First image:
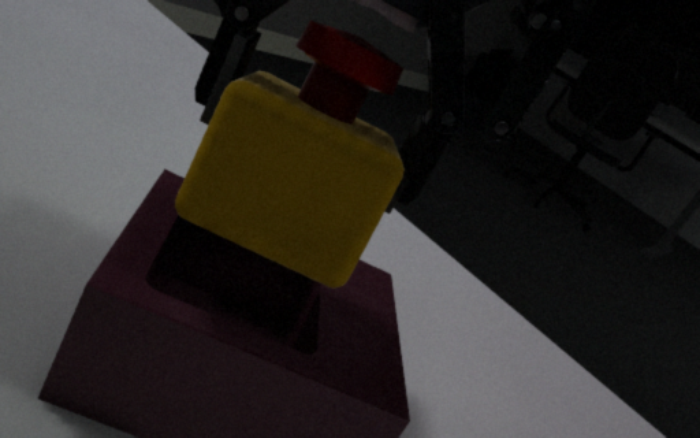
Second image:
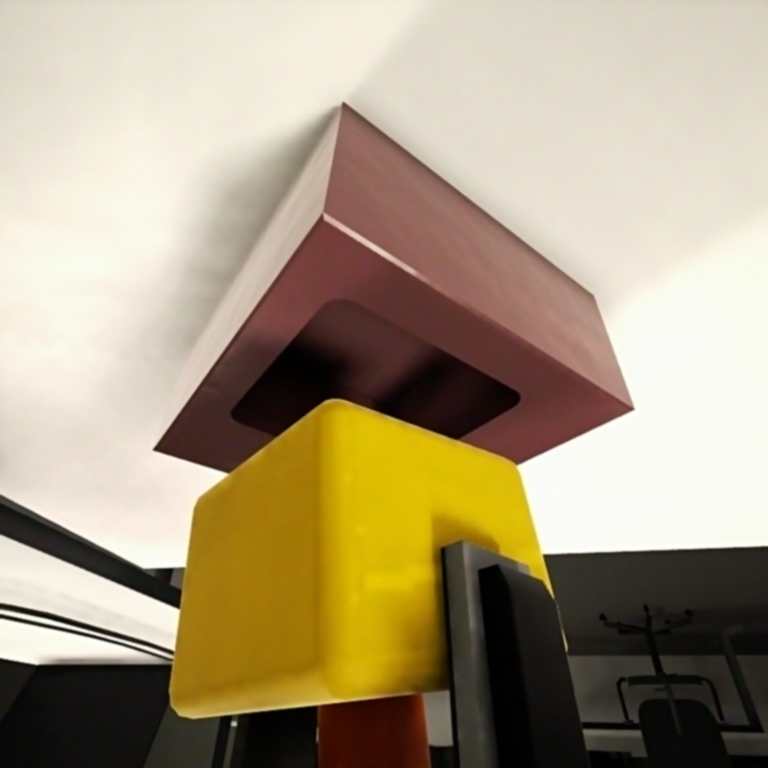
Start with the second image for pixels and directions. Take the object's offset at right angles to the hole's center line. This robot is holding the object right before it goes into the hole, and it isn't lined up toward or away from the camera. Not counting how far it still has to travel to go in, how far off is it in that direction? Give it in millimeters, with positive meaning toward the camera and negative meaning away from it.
+3.2 mm

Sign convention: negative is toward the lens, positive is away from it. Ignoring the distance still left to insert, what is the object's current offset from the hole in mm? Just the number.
-3.2

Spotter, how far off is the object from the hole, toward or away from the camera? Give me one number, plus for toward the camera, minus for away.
+3.2 mm

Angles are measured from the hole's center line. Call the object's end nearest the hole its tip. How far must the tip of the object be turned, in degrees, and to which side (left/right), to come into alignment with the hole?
7 degrees, right

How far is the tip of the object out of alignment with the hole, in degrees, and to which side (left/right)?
7 degrees, left

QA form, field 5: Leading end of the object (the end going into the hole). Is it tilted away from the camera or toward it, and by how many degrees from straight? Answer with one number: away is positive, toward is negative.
-4°

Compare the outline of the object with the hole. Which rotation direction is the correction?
Counterclockwise

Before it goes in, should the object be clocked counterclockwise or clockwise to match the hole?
counterclockwise

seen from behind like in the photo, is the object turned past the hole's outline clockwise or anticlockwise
clockwise

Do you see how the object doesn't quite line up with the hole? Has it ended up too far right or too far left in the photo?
It's ended up too far left.
